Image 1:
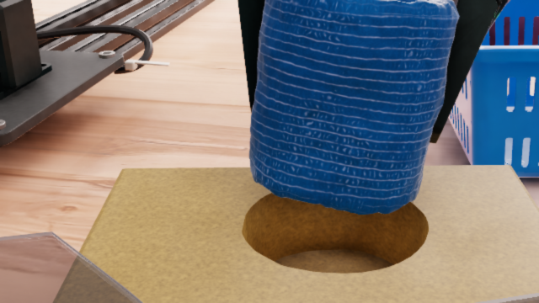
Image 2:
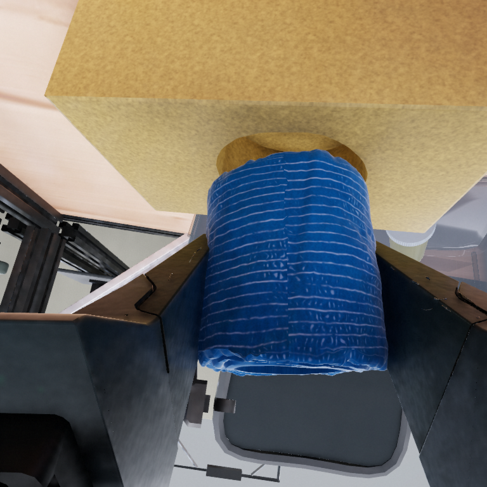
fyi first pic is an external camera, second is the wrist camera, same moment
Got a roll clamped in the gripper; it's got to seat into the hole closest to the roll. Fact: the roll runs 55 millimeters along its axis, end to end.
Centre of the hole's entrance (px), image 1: (333, 221)
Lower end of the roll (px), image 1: (333, 182)
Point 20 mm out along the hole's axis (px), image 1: (334, 156)
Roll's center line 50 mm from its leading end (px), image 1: (359, 3)
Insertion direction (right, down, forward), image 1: [0.03, 0.91, 0.41]
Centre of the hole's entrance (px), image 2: (288, 175)
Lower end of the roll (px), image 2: (285, 191)
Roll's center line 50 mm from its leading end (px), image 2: (288, 353)
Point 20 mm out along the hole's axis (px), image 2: (281, 229)
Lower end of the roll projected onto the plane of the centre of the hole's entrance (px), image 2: (288, 166)
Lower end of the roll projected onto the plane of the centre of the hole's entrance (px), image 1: (332, 210)
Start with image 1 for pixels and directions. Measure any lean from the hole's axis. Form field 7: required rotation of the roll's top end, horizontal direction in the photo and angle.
Left, 7°
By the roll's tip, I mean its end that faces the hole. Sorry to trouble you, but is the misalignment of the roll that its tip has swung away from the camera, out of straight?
No
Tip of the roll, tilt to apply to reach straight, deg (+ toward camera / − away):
-6°
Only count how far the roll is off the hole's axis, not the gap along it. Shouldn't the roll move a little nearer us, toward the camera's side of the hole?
Yes
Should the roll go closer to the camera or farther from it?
Closer
